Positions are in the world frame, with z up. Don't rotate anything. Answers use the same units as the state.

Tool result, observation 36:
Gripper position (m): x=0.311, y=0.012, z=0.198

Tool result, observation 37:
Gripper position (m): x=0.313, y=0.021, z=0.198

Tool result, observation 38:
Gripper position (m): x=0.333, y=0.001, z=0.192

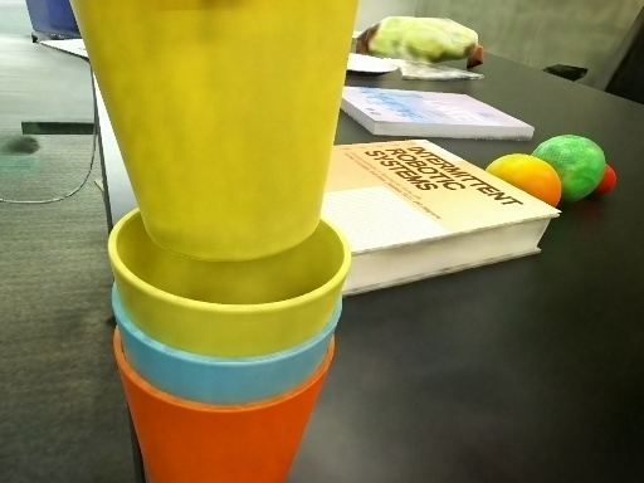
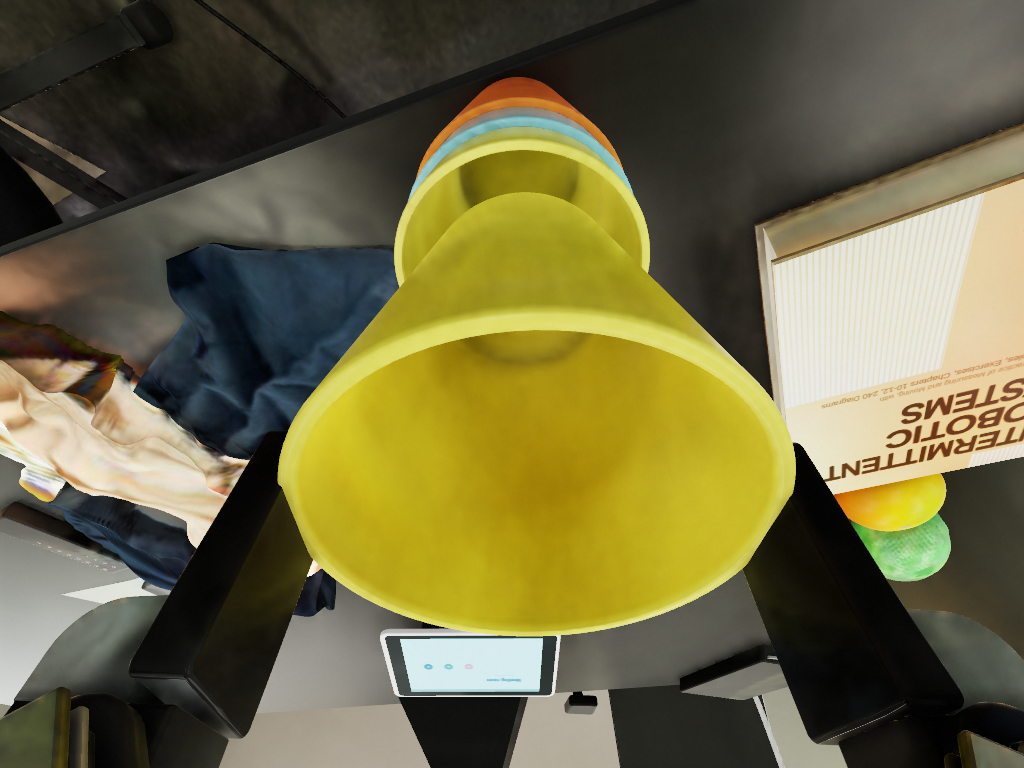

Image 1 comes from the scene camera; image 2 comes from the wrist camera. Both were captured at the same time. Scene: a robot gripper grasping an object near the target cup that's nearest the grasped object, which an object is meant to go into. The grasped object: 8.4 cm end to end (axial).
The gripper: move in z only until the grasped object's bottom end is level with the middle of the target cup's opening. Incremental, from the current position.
x=0.000, y=0.000, z=-0.007
